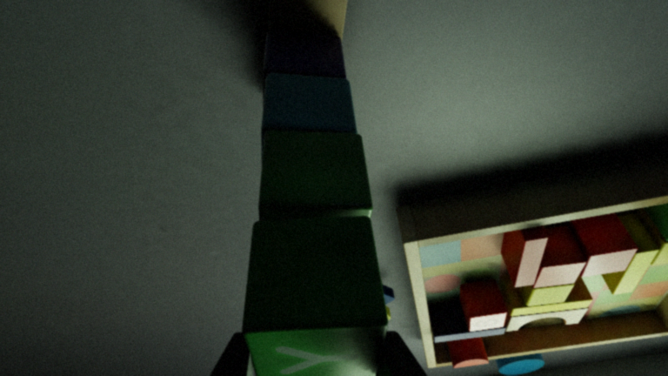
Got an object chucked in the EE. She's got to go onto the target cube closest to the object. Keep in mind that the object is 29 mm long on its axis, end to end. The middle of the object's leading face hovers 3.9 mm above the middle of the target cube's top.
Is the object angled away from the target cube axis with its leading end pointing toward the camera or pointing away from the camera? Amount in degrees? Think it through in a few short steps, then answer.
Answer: If it were straight, the object would be seen about 57° from end-on
It's seen about 52° from end-on
Its rear end leans 57 - 52 = 5° toward the camera, so its leading end points away from the camera
=> Away, 5 degrees

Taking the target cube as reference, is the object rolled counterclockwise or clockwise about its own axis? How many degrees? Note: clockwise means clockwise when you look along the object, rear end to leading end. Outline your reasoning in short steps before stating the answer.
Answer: Across its leading end, its midline runs from [259, 255] to [367, 250]
Matched to the target cube, that would run from [259, 252] to [367, 253]
So it's rolled about 5° counterclockwise
=> Counterclockwise, 5 degrees

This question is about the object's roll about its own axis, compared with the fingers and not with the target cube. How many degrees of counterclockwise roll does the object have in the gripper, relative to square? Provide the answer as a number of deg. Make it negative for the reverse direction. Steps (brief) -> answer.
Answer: Across its leading end, its midline runs from [259, 255] to [367, 250]
Square in the fingers, that would run from [259, 252] to [367, 253]
So it's rolled about 5° counterclockwise
=> 5

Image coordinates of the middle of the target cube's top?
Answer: [313, 240]

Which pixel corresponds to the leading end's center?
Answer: [314, 252]

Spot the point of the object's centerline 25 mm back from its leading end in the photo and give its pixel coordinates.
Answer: [317, 341]

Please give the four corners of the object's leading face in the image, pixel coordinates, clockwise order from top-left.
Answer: [252, 218], [371, 213], [365, 280], [265, 286]

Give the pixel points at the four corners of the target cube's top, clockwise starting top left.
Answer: [257, 205], [375, 207], [359, 268], [261, 268]

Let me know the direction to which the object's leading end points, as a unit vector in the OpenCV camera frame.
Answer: [-0.06, -0.69, 0.72]

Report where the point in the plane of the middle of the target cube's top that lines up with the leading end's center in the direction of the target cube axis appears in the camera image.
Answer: [313, 241]
